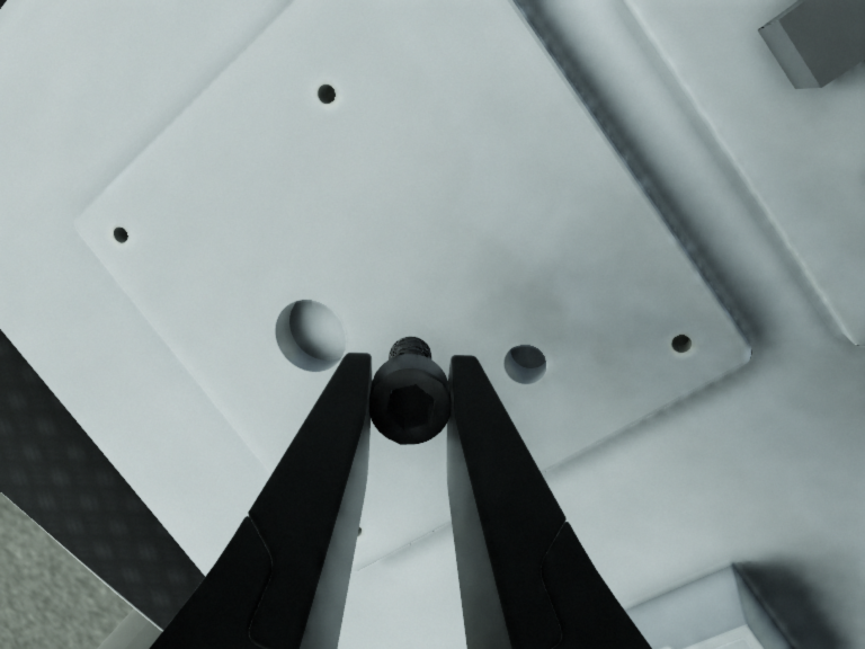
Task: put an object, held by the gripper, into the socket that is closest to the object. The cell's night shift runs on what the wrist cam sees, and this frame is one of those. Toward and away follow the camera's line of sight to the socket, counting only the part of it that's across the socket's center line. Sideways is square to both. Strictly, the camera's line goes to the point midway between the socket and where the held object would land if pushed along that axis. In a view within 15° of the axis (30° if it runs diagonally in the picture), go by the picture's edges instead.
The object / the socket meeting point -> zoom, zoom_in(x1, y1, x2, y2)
zoom_in(240, 200, 620, 580)
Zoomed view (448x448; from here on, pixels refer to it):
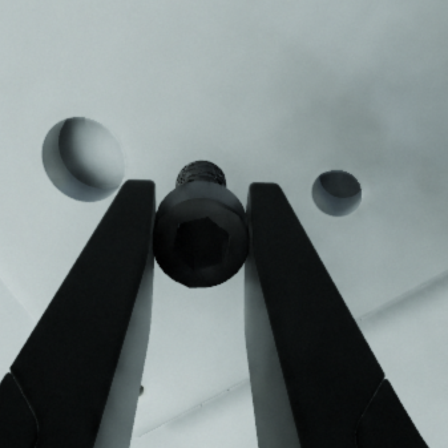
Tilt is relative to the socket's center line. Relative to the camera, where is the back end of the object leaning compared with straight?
Toward the camera
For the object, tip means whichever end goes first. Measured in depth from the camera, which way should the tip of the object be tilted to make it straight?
Toward the camera
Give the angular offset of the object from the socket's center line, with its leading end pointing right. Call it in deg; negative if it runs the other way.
-12
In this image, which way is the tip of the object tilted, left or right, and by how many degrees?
Left, 12 degrees
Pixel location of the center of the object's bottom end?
(201,183)
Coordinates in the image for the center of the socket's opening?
(336,193)
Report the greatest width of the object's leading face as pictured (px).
50 px
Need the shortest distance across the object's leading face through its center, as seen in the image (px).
48 px
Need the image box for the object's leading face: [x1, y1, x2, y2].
[176, 159, 226, 207]
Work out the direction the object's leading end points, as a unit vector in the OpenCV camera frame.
[-0.03, -0.24, 0.97]
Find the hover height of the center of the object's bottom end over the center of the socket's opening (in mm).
17.1 mm
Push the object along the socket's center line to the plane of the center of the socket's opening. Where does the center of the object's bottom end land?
(225,151)
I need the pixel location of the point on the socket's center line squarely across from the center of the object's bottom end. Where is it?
(325,231)
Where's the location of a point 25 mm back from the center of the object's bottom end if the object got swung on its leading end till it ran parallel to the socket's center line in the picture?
(152,246)
